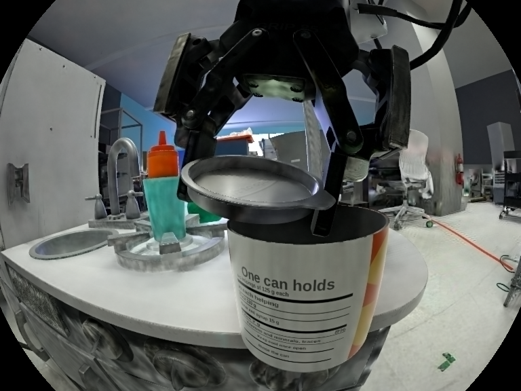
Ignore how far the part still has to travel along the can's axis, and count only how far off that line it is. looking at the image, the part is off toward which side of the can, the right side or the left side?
the left side

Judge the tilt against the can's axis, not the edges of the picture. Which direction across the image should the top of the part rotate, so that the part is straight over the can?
Left

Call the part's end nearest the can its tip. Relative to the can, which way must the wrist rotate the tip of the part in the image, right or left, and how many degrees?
Right, 12.3 degrees

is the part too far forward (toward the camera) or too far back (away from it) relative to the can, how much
too far back, 15 mm

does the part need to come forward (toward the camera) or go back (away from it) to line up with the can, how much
forward, 15 mm

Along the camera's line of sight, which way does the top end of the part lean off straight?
Toward the camera
